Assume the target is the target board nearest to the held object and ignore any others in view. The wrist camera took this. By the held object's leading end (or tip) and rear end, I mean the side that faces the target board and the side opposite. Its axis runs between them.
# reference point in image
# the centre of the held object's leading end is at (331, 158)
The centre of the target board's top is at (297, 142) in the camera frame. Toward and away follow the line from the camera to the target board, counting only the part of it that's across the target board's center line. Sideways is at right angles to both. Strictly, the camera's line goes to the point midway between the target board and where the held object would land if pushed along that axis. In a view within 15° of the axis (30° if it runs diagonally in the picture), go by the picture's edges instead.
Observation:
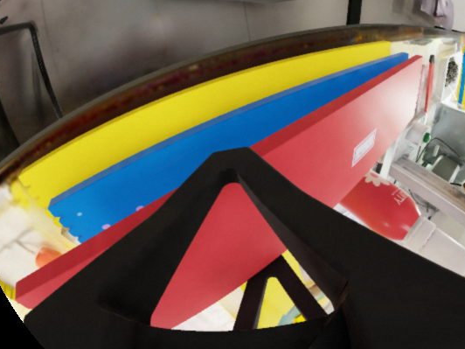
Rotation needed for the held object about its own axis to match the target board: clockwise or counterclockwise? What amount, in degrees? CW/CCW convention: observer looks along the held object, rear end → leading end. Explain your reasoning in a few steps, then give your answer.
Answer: Across its leading end, its midline runs from (328, 198) to (333, 100)
Matched to the target board, that would run from (329, 197) to (332, 100)
So it's rolled about 1° clockwise
Final answer: 1° counterclockwise

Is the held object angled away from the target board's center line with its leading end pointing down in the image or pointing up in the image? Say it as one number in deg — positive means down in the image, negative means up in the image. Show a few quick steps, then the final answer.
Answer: Leading end at (331, 158)
10 mm back along its center line: (345, 165)
If it were straight, that would be at (343, 166)
The difference has a component of 1.7 px up in the image
At about 1.75 px/mm, that's 1.7 / 1.75 = 1.0 mm
Its rear end leans asin(1.0 / 10) = 6° that way, so its leading end points down in the image
Final answer: 6

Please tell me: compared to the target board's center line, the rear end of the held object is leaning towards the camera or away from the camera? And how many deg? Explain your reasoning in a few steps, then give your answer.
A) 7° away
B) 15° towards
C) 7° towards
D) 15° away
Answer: If it were straight, the held object would be seen about 57° from end-on
It's seen about 64° from end-on
Its rear end leans 64 - 57 = 7° away from the camera, so its leading end points towards the camera
Final answer: A

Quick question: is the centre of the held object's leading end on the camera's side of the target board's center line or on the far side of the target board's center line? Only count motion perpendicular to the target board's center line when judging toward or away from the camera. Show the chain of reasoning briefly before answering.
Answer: Leading end at (331, 158), target board at (297, 142)
Gap along the axis ≈ 33.1 mm
Pushed straight on, it lands at (297, 136)
Its miss has a component of 3.1 px towards the camera
Scale that way ≈ 0.96 px/mm
Offset = 3.1 / 0.96 = 3.2 mm
Final answer: Camera's side
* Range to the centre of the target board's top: 15.3 cm
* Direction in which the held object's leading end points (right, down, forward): [-0.65, -0.36, 0.67]
